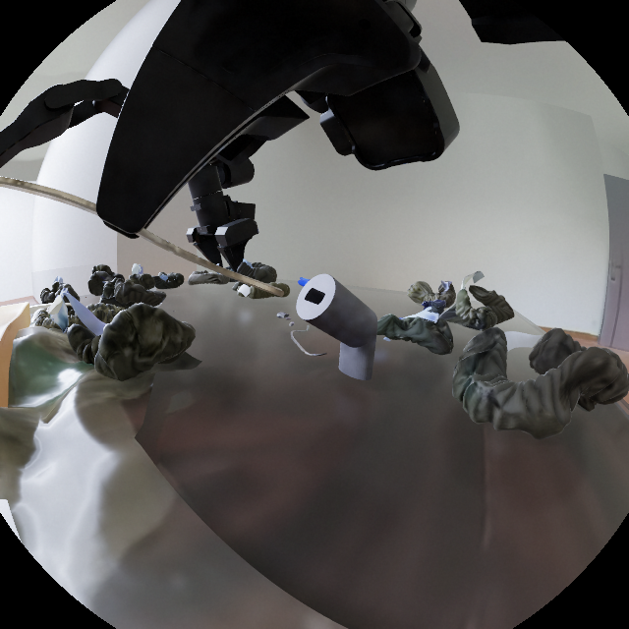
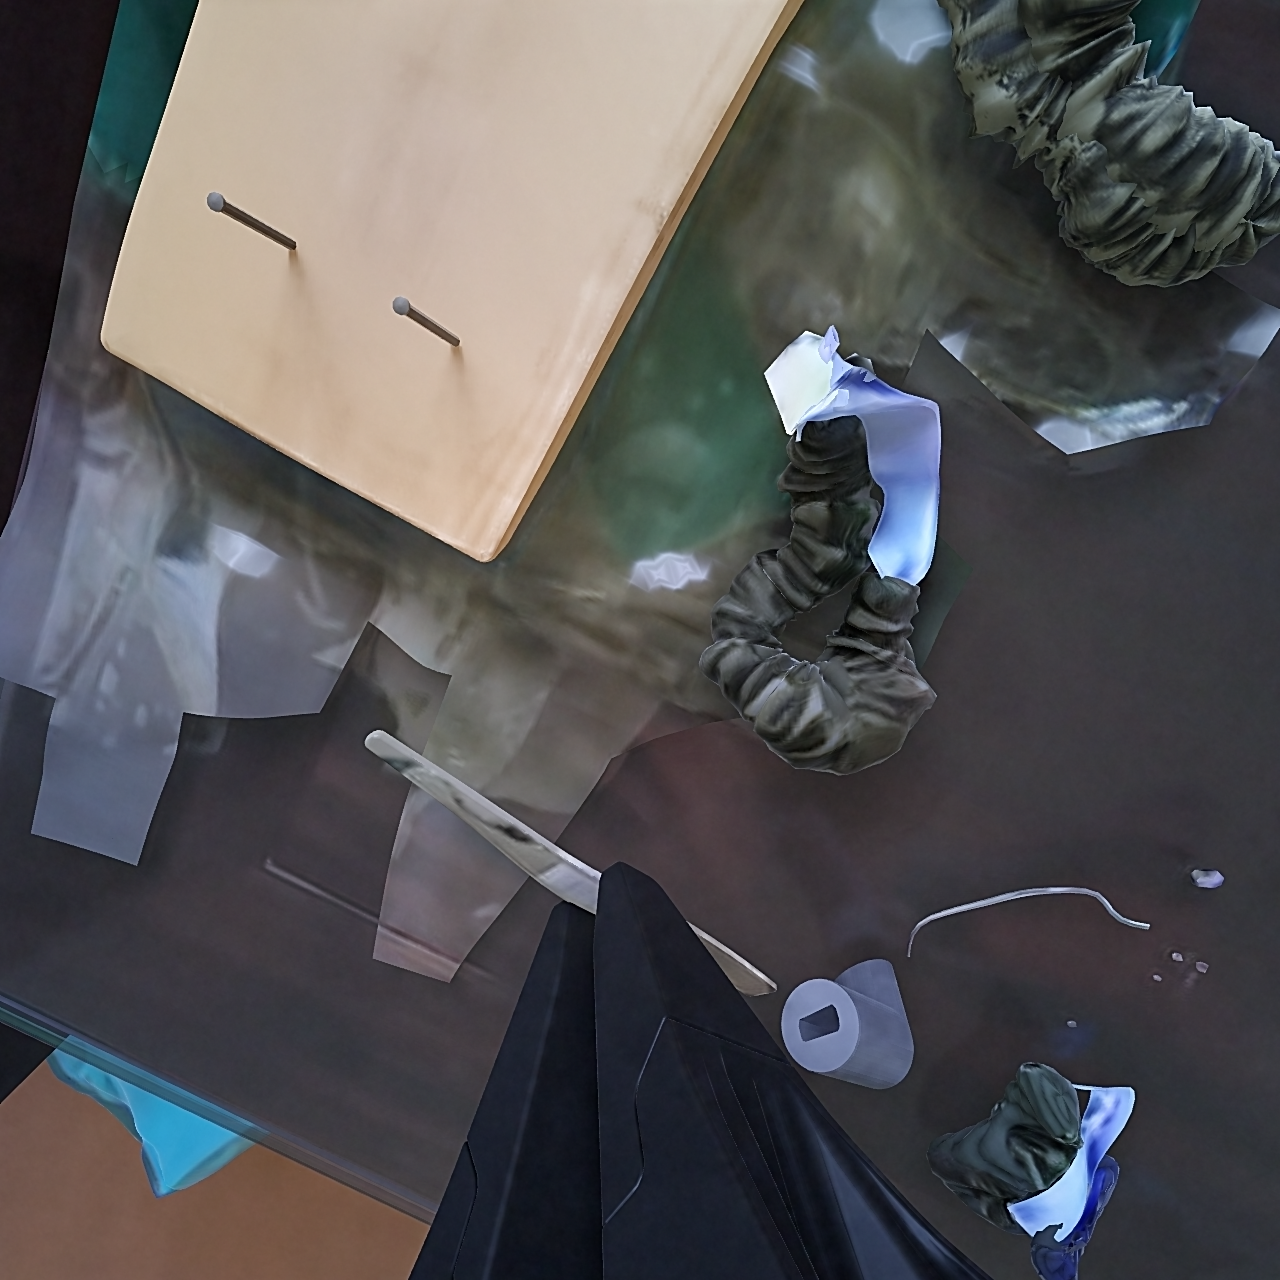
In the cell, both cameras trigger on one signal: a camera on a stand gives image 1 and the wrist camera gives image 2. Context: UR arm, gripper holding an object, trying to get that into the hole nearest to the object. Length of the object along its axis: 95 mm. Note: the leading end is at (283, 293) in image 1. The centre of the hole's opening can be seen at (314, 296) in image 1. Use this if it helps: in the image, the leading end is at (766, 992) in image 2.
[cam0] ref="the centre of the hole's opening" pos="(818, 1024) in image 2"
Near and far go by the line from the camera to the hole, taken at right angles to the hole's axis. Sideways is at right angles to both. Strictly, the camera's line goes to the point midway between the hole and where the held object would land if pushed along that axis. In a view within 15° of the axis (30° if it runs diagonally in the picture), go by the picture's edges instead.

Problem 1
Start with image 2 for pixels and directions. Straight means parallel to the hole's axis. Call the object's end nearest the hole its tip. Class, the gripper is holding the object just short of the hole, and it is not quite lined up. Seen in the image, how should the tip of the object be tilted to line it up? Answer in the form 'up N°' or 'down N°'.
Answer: up 7°

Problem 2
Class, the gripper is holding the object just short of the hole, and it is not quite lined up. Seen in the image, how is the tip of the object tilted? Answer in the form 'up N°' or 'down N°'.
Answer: down 7°

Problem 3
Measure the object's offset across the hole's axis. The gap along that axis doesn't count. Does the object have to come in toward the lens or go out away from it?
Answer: in

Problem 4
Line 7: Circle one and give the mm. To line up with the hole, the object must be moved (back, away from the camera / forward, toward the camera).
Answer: Forward, toward the camera, 5.4 mm

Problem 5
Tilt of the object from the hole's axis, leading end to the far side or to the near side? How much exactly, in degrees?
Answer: Near side, 5°

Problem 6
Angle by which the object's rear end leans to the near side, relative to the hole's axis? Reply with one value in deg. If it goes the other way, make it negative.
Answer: -5
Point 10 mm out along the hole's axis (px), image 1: (293, 281)
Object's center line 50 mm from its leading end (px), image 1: (108, 222)
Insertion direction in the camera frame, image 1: [0.65, 0.41, 0.64]
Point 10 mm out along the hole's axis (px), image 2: (794, 1015)
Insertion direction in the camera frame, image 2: [0.61, 0.48, 0.63]
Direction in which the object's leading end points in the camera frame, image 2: [0.62, 0.58, 0.53]
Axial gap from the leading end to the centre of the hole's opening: 12.5 mm
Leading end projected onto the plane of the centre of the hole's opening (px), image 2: (797, 1003)
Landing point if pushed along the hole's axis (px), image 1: (312, 312)
